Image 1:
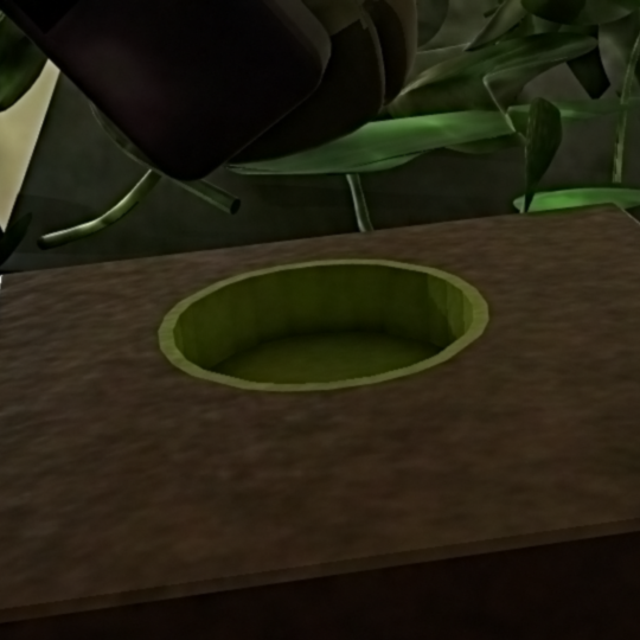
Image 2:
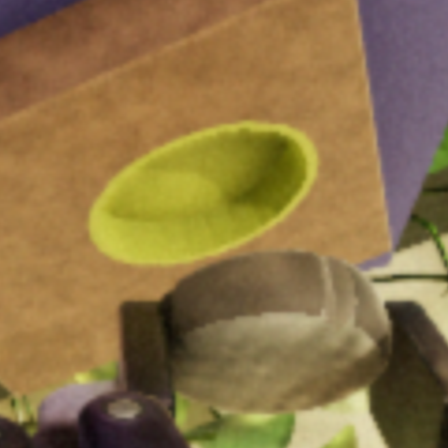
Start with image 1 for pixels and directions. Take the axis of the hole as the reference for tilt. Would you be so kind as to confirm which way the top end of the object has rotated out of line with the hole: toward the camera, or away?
Toward
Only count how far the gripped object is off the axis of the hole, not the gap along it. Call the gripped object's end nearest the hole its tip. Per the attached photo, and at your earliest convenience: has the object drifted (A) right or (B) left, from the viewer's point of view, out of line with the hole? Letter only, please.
B
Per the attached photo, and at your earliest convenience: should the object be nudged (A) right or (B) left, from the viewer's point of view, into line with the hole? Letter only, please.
A
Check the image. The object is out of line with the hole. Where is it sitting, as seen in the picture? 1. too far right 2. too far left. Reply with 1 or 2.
2
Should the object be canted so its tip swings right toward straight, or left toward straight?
Left
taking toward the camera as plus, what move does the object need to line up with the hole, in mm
+3 mm
